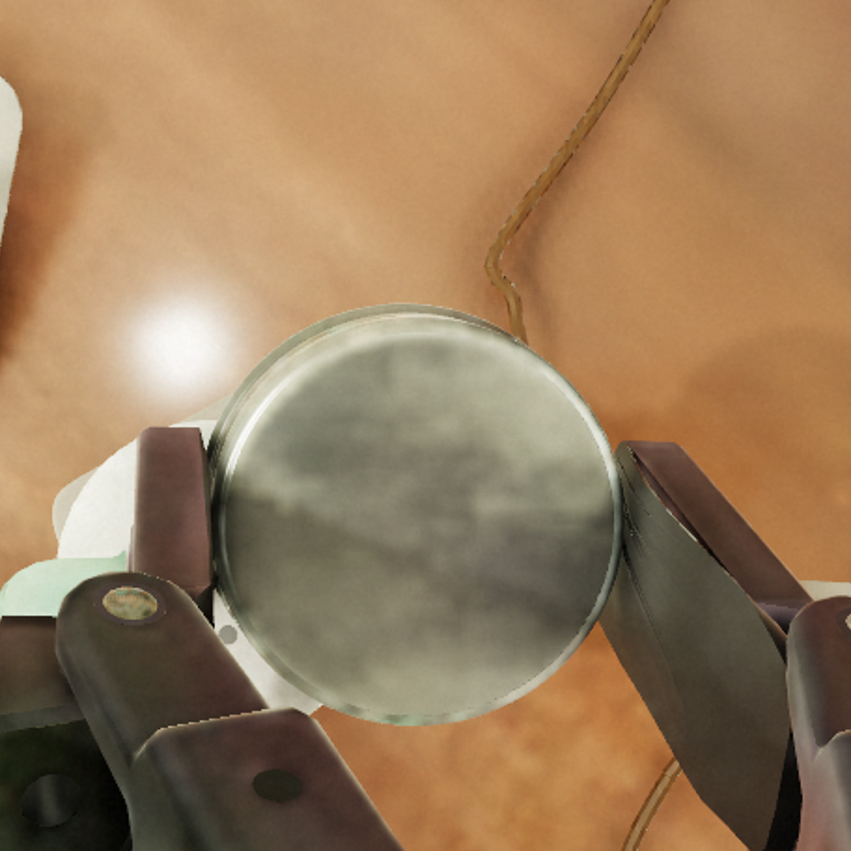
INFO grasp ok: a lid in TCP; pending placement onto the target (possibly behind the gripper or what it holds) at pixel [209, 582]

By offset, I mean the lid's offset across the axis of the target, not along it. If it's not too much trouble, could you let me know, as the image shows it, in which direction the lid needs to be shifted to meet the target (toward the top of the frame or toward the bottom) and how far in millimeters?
Toward the bottom of the frame, 10.1 mm
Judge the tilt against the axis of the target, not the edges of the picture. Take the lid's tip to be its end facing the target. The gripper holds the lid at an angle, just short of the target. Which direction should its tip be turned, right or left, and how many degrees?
Right, 12 degrees
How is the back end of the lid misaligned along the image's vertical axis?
Tilted down
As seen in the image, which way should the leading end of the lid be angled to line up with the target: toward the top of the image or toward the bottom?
bottom
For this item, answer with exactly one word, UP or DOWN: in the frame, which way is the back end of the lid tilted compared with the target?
DOWN
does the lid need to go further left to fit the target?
yes
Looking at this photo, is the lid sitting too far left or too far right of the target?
It's sitting too far right.
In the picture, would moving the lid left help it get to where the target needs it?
Yes
